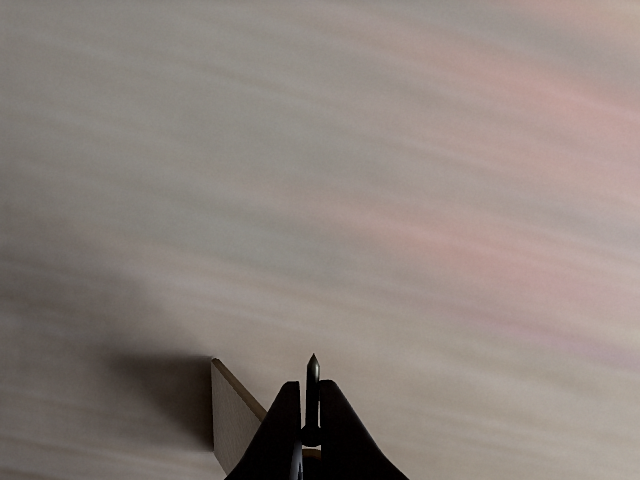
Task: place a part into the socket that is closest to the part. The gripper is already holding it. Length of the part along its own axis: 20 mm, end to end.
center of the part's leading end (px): (311, 438)
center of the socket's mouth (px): (308, 467)
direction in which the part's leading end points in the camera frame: [-0.03, 0.97, 0.23]
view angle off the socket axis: 51°
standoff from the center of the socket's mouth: 5.8 mm
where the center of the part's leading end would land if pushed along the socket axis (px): (310, 461)
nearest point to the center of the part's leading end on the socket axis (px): (309, 444)
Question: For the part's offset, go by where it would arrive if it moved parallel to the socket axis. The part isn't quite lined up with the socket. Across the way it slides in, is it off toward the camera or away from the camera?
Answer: away
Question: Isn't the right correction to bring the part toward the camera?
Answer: Yes
